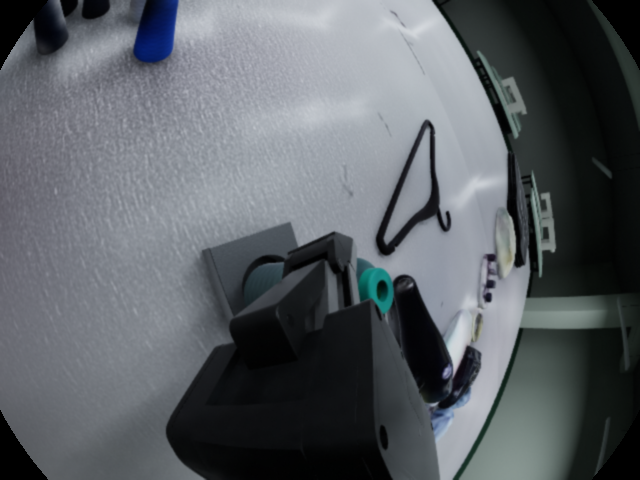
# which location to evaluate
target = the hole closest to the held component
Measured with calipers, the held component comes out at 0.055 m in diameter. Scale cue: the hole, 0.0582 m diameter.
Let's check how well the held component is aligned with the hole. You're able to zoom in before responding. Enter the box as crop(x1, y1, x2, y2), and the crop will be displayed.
crop(200, 130, 480, 410)
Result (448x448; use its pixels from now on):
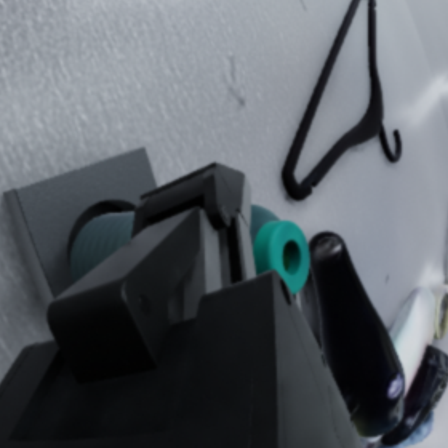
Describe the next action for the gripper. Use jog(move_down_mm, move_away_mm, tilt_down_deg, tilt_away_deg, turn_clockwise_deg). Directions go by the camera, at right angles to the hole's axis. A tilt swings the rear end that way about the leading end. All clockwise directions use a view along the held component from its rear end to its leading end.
jog(-8.0, 4.5, 7, -7, 0)
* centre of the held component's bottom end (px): (113, 263)
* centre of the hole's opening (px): (115, 249)
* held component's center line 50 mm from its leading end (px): (173, 263)
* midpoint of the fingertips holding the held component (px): (243, 243)
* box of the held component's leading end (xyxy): [68, 215, 151, 313]
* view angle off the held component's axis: 32.7°
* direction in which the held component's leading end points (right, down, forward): [-0.69, 0.18, 0.70]
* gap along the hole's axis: 10.1 mm
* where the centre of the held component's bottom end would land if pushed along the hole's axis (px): (105, 262)
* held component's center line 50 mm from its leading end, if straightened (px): (160, 275)
